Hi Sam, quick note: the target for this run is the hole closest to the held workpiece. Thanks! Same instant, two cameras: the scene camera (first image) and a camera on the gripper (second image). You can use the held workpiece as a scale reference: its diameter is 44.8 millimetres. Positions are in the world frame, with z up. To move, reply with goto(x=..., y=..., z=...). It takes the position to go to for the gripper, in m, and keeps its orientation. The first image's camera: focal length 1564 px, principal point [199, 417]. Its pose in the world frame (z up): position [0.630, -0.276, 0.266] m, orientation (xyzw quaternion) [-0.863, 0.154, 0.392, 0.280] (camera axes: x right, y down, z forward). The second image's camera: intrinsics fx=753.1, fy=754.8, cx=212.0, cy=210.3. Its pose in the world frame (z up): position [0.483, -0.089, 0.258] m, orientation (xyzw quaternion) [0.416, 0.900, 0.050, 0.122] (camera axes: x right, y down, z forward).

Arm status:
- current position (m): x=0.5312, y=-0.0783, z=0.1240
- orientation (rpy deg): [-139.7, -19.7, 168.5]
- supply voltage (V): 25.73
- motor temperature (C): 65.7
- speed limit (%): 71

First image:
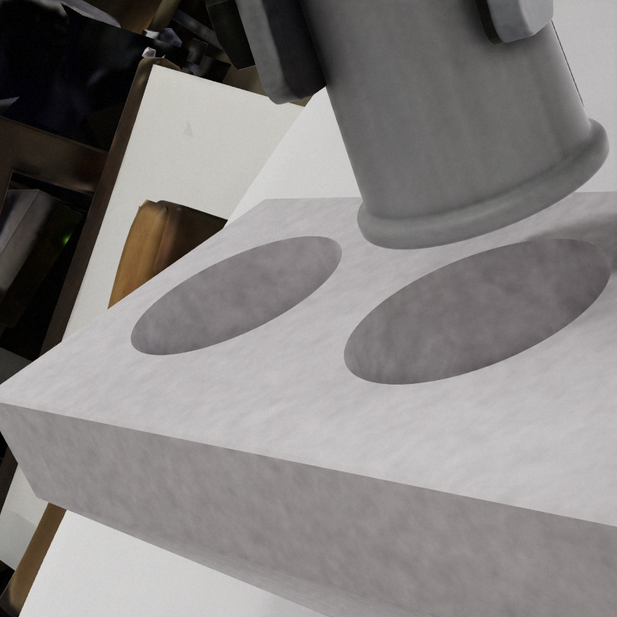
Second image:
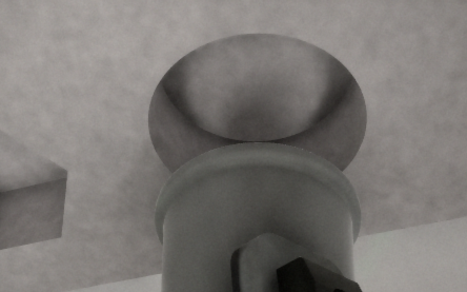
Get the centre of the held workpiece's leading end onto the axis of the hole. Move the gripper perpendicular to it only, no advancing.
goto(x=0.5245, y=-0.0830, z=0.1296)
